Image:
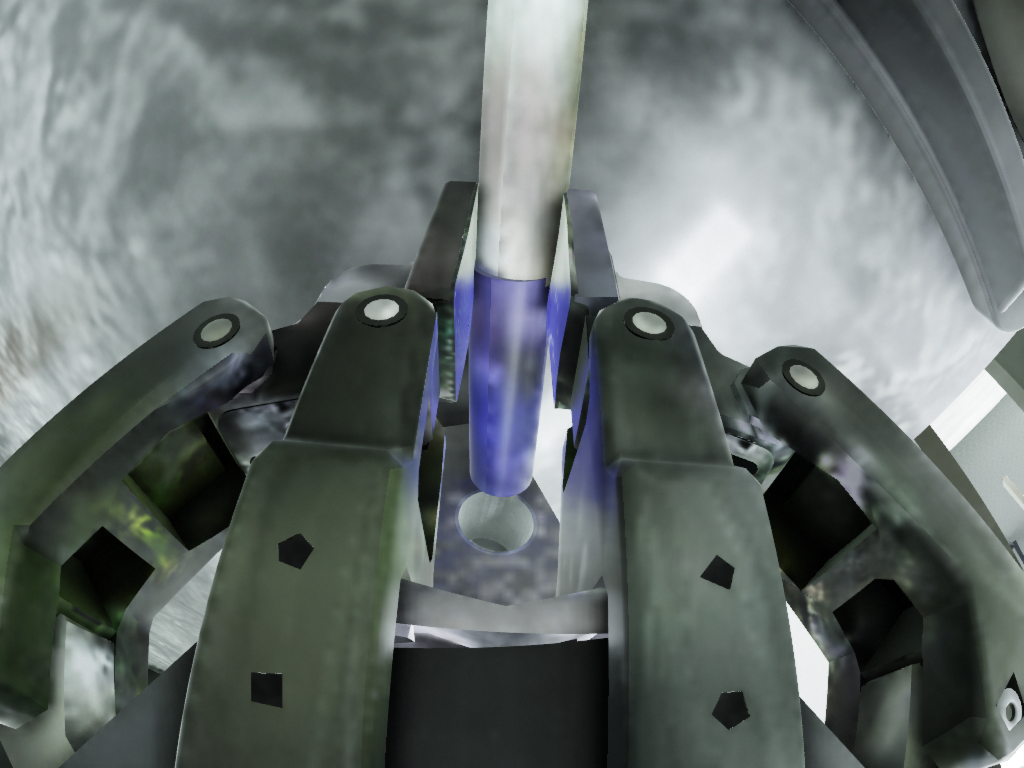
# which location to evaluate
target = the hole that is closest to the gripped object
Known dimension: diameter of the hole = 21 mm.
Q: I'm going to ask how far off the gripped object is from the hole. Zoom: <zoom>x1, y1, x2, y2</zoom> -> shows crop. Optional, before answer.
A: <zoom>320, 260, 720, 660</zoom>
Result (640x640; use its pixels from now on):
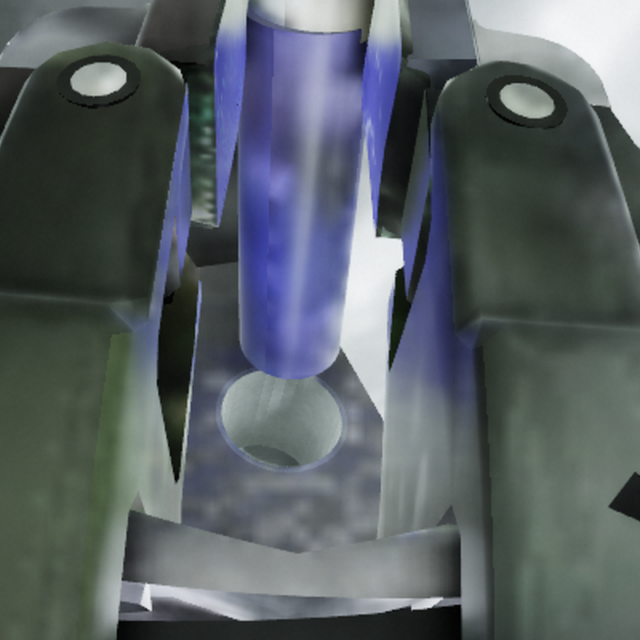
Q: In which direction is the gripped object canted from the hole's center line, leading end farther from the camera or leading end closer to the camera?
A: Farther
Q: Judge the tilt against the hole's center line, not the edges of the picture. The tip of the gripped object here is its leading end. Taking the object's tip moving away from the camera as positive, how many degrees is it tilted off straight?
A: 3°
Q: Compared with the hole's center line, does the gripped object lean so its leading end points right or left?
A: Right
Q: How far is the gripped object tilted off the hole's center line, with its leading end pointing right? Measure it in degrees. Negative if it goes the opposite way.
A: 9
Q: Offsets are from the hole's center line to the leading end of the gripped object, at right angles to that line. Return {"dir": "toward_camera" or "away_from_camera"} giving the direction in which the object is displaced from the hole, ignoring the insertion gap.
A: {"dir": "away_from_camera"}
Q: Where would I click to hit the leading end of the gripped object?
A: [290, 341]
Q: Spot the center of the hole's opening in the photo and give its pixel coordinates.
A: [282, 415]
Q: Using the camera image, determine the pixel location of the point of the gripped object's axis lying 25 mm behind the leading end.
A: [292, 234]
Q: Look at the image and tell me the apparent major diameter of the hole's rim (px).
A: 122
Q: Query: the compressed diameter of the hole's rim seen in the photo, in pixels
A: 96
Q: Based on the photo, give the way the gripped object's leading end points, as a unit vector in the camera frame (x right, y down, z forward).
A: [-0.03, 0.78, 0.62]
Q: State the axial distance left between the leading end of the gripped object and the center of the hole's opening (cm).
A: 0.7
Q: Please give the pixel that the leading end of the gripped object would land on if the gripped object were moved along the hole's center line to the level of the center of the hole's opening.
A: [283, 367]
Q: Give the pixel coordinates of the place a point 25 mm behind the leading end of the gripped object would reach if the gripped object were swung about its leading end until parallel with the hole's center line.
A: [319, 234]
